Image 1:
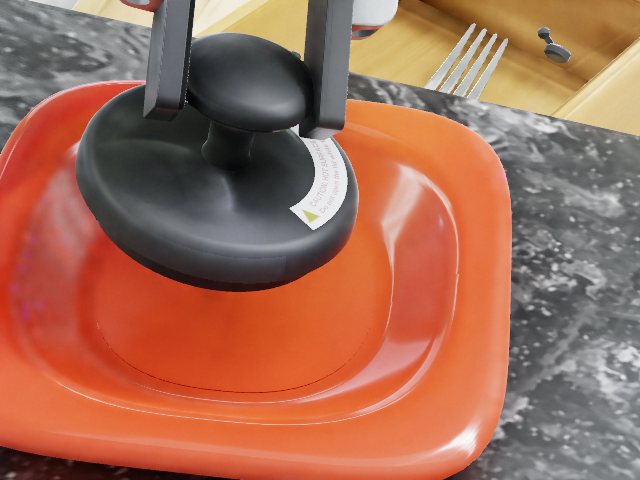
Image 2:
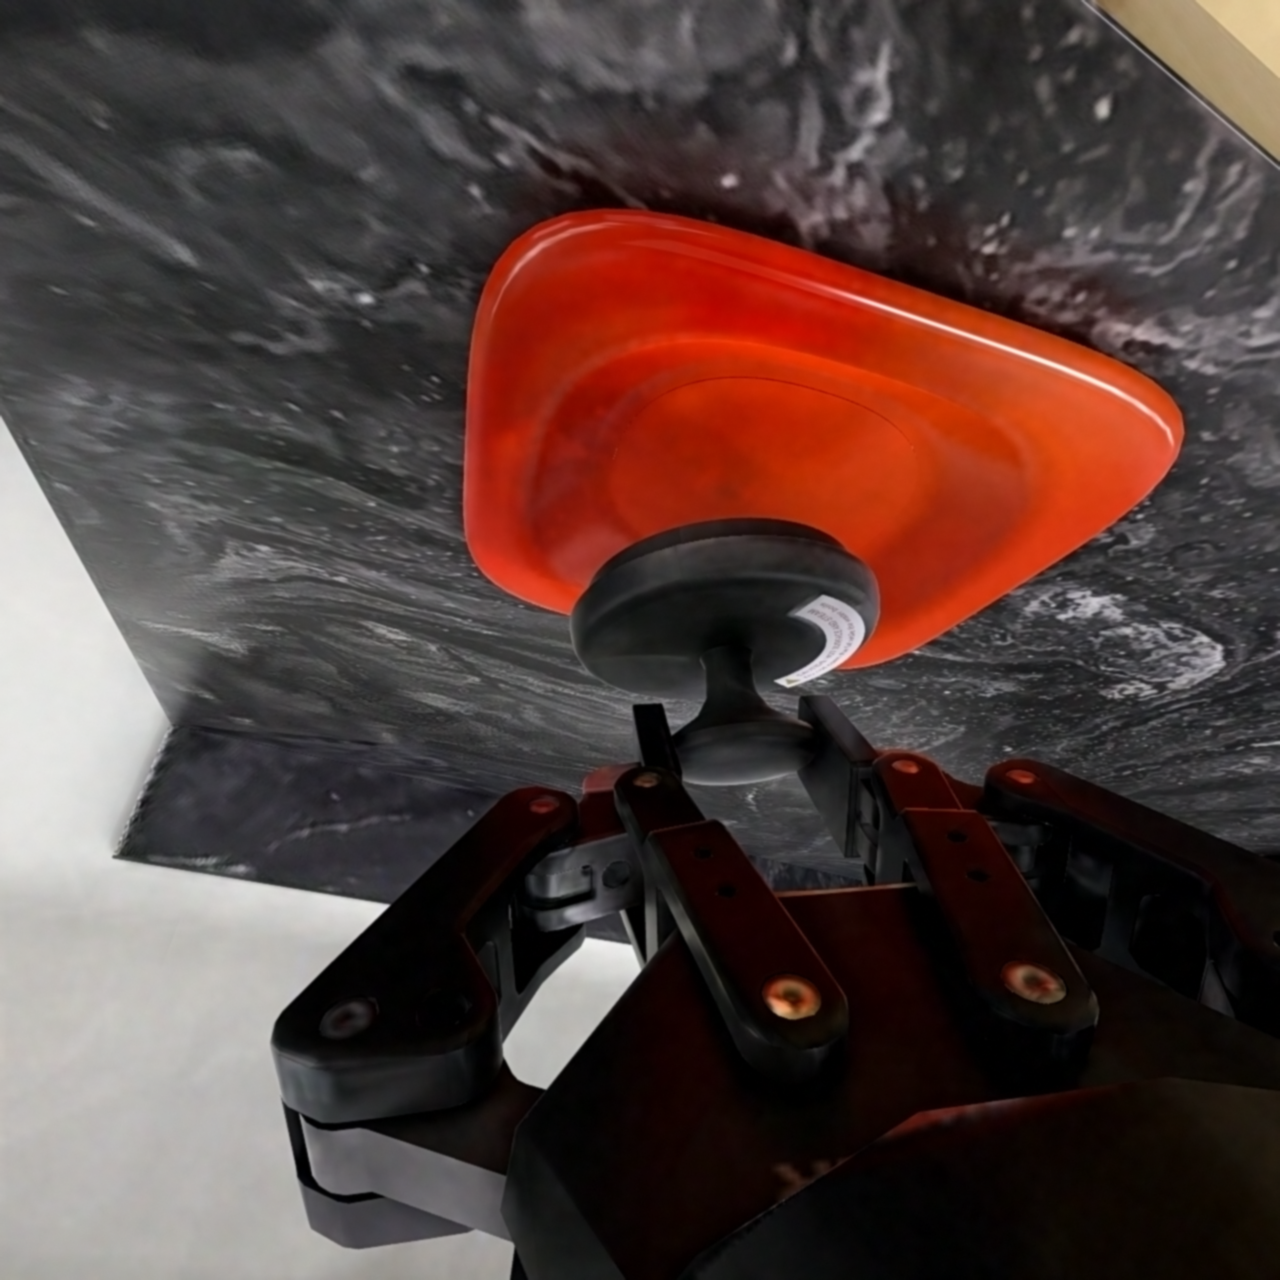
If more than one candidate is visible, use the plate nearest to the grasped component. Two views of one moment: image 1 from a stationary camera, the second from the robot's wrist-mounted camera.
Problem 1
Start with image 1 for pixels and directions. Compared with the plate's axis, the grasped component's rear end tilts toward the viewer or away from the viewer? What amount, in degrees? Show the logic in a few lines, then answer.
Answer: Leading end at (212, 204)
30 mm back along its center line: (236, 116)
If it were straight, that would be at (212, 115)
The difference has a component of 1.5 px away from the viewer
At about 2.45 px/mm, that's 1.5 / 2.45 = 0.6 mm
Its rear end leans asin(0.6 / 30) = 1° that way, so its leading end points toward the viewer
Final answer: 1° away
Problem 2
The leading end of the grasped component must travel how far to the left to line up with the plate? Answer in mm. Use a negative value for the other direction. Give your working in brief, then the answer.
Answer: Leading end at (212, 204), plate at (237, 249)
Gap along the axis ≈ 17.6 mm
Pushed straight in, it lands at (212, 252)
Its miss has a component of 24.7 px to the left
Scale that way ≈ 3.65 px/mm
Offset = 24.7 / 3.65 = 6.8 mm
Final answer: -6.8
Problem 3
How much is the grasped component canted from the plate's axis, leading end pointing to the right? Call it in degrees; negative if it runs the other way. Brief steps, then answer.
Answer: Leading end at (212, 204)
30 mm back along its center line: (236, 116)
If it were straight, that would be at (212, 115)
The difference has a component of 23.9 px to the right
At about 3.95 px/mm, that's 23.9 / 3.95 = 6.1 mm
Its rear end leans asin(6.1 / 30) = 12° that way, so its leading end points to the left
Final answer: -12
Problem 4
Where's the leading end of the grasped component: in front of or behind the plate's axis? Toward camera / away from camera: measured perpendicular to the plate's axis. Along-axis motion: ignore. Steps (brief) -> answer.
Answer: Image 1: leading end at (212, 204), plate at (237, 249)
Image 2: leading end at (718, 593), plate at (750, 537)
Let g be the gap along the axis, d the offset away from image 1's camera, and s the offset to the right in image 1
s ≈ -6.7 mm
In image 1 it looks 11.9 mm out along the axis: 0.73 g + 0.68 d + 0.01 s = 11.9
In image 2 it looks 14.6 mm out along the axis: 0.83 g - 0.55 d + 0.11 s = 14.6
Solving: g = 17.6 mm, d = -1.3 mm
Final answer: In front
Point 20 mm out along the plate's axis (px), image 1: (238, 194)
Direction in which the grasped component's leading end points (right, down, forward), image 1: [-0.24, 0.73, 0.64]
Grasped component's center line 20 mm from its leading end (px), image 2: (727, 666)
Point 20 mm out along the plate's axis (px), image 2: (745, 604)
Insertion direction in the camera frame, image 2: [0.14, -0.90, 0.42]
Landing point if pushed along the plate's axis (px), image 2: (724, 535)
